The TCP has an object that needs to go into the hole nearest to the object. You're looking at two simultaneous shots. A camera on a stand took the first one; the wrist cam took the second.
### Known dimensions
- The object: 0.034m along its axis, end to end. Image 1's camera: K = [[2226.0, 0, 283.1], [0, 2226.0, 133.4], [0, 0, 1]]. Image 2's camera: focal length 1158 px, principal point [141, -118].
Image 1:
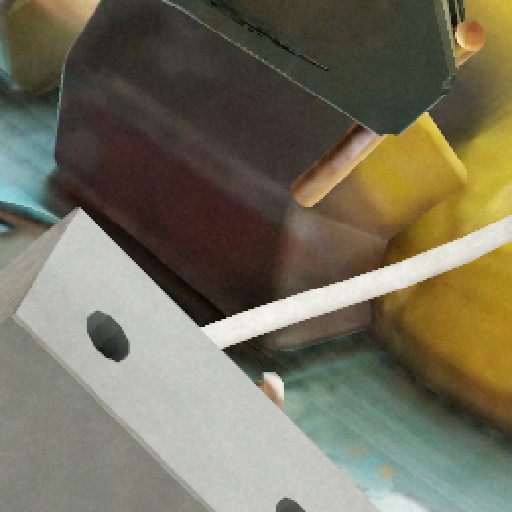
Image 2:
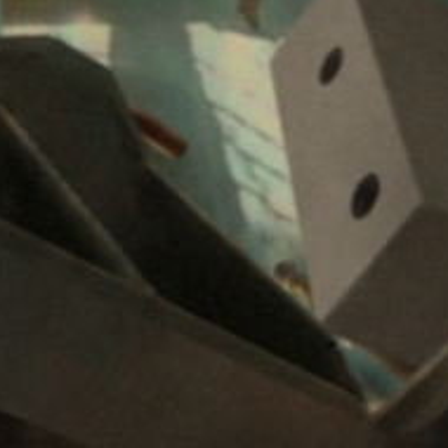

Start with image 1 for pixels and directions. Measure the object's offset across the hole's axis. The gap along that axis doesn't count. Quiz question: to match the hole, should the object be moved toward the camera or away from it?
Toward it

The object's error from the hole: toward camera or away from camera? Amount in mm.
Away from camera, 7.3 mm.

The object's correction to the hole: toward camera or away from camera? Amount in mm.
Toward camera, 7.3 mm.

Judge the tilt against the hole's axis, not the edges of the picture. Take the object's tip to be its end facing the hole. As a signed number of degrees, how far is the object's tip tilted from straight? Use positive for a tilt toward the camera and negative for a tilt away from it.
-14.1°
